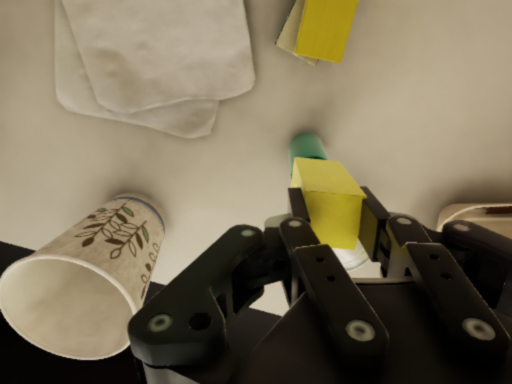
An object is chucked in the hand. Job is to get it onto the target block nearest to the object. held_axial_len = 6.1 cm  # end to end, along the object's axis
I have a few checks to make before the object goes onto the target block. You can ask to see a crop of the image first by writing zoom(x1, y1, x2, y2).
zoom(260, 130, 380, 250)
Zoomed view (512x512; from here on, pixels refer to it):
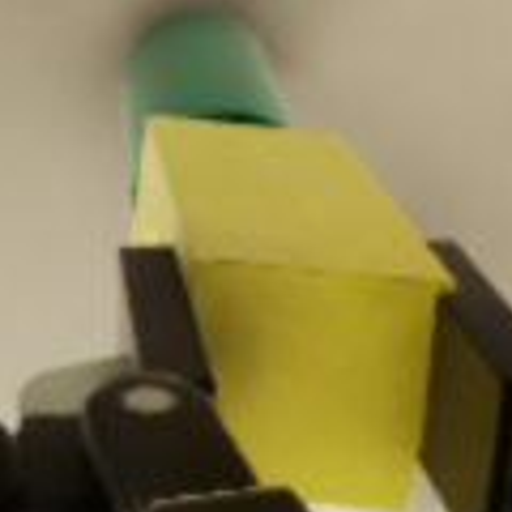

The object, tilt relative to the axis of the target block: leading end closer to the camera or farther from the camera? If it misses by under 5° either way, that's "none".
none

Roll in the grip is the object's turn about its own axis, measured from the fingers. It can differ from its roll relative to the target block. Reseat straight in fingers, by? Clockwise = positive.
-6.9°

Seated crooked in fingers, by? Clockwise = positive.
+6.9°

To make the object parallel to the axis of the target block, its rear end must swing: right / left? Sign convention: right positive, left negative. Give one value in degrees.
-2.6

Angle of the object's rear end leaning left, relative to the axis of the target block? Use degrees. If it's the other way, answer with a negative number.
-2.6

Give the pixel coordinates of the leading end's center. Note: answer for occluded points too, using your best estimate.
(228,215)

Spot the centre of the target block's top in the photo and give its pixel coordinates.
(224,199)

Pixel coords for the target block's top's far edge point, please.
(246,278)

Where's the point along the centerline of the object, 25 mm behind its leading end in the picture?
(254,274)

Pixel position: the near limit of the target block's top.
(201,116)

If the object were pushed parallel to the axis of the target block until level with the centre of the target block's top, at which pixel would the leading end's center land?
(226,208)

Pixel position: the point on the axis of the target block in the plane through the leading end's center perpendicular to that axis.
(226,206)

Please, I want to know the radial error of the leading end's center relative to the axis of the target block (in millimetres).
1.6

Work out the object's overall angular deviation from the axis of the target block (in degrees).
4.7
